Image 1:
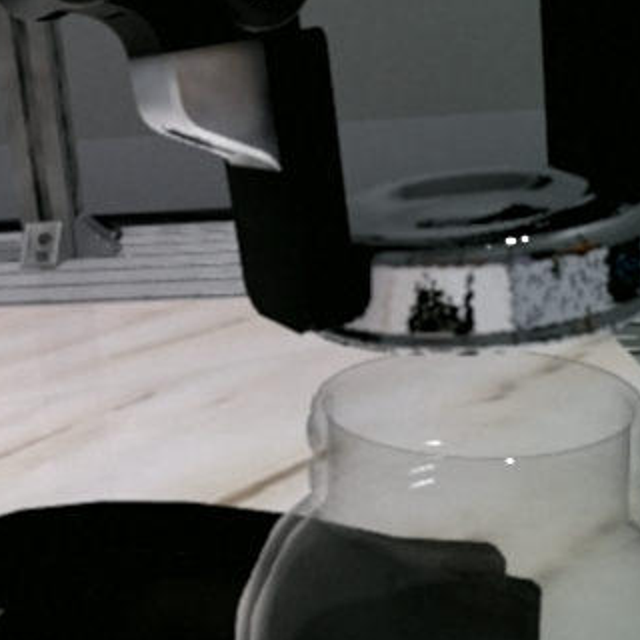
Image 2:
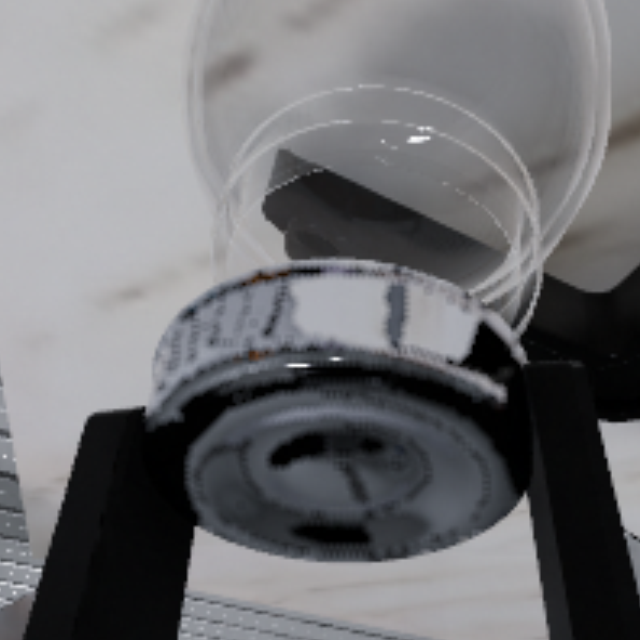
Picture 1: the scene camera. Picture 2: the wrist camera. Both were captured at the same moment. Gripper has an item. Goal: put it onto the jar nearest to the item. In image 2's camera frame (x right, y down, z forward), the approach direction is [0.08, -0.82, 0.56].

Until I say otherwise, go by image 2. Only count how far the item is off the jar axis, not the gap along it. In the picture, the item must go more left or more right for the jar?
More right

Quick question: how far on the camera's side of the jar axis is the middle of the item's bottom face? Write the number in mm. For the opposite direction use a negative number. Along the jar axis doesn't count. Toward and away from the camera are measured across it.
-7.1

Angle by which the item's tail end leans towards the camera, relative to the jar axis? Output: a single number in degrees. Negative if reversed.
1

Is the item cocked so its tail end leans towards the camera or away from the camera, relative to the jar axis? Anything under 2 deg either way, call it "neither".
neither

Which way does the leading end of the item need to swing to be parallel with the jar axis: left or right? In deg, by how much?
4 deg right

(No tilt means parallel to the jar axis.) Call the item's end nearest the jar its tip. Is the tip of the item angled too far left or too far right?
Too far left
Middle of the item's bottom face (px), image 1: (470, 293)
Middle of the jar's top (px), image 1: (472, 396)
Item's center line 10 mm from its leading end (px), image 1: (466, 228)
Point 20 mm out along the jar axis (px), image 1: (474, 262)
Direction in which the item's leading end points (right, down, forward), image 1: [0.15, 0.93, 0.33]
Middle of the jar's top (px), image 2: (372, 299)
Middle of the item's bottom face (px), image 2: (343, 400)
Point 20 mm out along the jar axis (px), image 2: (358, 410)
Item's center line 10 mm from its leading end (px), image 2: (340, 459)
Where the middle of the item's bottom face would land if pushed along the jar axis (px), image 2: (353, 330)
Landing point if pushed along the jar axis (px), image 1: (469, 379)

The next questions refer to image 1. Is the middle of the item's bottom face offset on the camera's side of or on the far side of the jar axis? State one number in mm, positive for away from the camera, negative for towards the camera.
7.4
